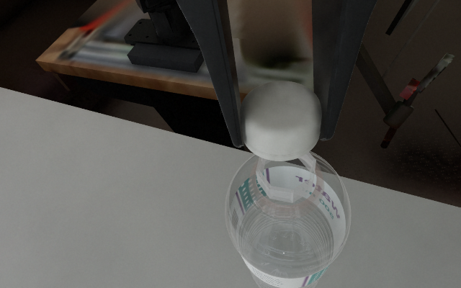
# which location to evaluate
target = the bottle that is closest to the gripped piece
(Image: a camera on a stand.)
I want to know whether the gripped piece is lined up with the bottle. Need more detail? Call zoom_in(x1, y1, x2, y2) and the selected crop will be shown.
zoom_in(200, 80, 370, 250)
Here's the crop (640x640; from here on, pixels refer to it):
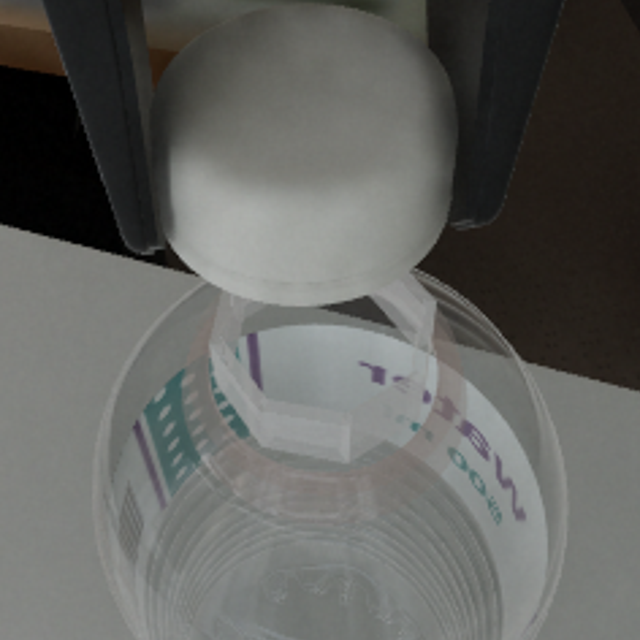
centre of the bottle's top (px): [321, 322]
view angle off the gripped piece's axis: 40.4°
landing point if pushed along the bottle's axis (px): [300, 250]
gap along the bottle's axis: 11.7 mm
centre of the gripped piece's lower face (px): [299, 185]
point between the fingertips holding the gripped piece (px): [317, 236]
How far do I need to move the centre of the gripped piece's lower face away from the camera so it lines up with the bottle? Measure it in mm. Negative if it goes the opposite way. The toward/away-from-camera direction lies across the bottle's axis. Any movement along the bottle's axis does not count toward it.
-8.7
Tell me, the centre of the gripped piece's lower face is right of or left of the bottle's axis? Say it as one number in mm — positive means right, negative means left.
-2.1
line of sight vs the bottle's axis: 29.2°
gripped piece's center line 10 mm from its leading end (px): [299, 114]
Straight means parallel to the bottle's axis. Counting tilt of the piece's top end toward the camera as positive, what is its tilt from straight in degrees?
-3.9°
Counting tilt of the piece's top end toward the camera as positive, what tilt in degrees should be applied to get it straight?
3.9°
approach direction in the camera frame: [0.16, 0.55, 0.82]
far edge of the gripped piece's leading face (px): [300, 83]
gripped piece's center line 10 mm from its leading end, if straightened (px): [298, 119]
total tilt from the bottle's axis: 3.9°
